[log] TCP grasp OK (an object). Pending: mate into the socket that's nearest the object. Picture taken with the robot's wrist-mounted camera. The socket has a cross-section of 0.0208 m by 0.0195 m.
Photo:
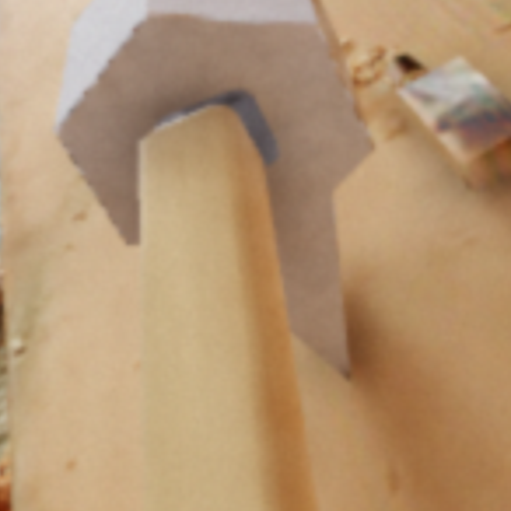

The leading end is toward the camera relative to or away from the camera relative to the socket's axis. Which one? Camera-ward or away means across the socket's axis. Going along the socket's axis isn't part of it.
toward

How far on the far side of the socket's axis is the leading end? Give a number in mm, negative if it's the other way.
-2

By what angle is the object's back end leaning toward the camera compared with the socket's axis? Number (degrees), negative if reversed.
-2.9

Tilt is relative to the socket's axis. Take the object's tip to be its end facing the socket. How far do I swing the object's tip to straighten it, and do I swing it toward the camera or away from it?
2.9°, away from the camera

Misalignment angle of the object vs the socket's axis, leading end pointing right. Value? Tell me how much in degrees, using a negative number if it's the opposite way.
-1.1

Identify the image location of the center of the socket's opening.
(217, 141)

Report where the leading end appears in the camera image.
(200, 144)

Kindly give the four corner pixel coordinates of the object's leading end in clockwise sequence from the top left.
(138, 131), (226, 95), (261, 157), (176, 191)

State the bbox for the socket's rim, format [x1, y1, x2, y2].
[146, 83, 285, 196]

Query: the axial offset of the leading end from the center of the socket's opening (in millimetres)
4 mm

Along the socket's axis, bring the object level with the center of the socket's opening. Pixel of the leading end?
(200, 132)
